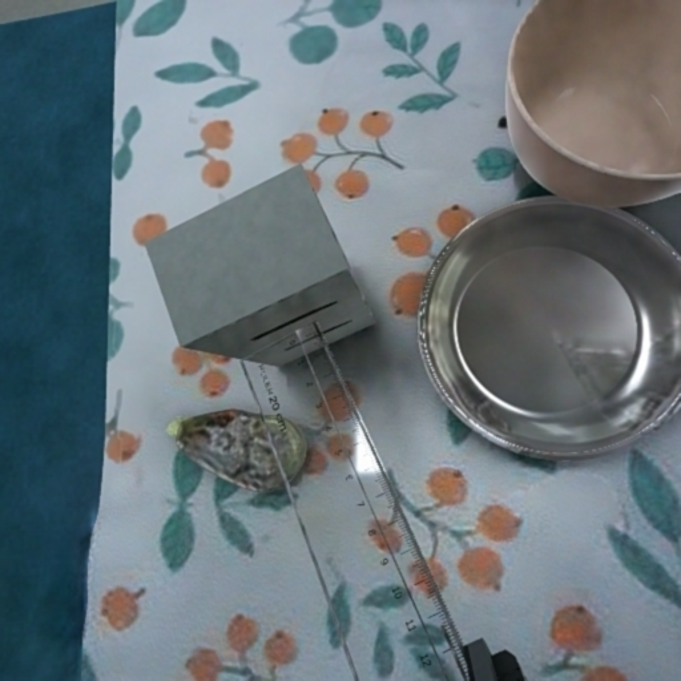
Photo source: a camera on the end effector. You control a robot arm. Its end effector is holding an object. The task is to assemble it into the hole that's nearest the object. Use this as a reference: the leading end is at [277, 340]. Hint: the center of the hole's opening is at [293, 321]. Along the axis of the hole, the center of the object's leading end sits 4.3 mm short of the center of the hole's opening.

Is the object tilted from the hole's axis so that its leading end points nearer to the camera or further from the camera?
further
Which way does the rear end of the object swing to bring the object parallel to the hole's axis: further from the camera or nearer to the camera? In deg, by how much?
further, 12°
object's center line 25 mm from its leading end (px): [298, 391]
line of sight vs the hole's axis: 74°
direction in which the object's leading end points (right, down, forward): [-0.40, -0.83, 0.38]
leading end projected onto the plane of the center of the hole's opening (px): [273, 331]
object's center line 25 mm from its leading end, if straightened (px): [298, 393]
